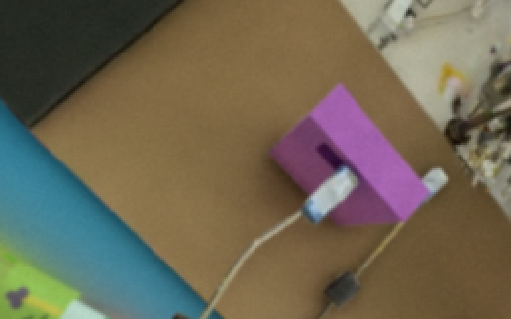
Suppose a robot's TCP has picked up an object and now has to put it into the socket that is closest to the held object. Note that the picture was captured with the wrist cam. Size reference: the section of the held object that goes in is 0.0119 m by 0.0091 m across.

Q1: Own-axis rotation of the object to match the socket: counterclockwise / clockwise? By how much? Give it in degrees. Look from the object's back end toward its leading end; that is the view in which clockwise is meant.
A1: Unclear from this view: somewhere between 26 degrees clockwise and 11 degrees counterclockwise. A closer look or another angle would help.

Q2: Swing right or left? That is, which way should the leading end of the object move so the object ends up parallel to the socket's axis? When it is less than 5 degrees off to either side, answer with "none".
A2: none

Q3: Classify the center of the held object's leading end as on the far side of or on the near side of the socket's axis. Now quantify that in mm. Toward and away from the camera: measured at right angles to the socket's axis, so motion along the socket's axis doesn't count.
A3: Can't tell exactly from this view: probably between 11 mm to the near side and 0 mm. I'd look again from closer, or from another side.

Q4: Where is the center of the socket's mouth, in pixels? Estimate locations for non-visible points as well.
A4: (331, 158)

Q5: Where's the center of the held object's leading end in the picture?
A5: (348, 175)

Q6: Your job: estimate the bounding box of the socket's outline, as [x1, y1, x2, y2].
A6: [314, 141, 350, 174]

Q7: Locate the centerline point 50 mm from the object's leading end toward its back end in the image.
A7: (278, 252)

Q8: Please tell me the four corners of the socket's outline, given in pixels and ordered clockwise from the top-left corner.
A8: (314, 148), (325, 141), (350, 169), (338, 174)

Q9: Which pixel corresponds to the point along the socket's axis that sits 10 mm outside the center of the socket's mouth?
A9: (318, 173)

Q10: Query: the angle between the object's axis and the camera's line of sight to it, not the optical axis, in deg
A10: 67 degrees

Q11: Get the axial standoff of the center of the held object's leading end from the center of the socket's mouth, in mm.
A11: 2 mm

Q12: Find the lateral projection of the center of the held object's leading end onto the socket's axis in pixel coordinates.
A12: (329, 161)

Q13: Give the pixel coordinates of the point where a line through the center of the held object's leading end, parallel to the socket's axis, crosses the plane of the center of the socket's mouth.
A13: (351, 172)

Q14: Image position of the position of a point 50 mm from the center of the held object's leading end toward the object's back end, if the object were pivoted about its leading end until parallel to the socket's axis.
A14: (277, 251)
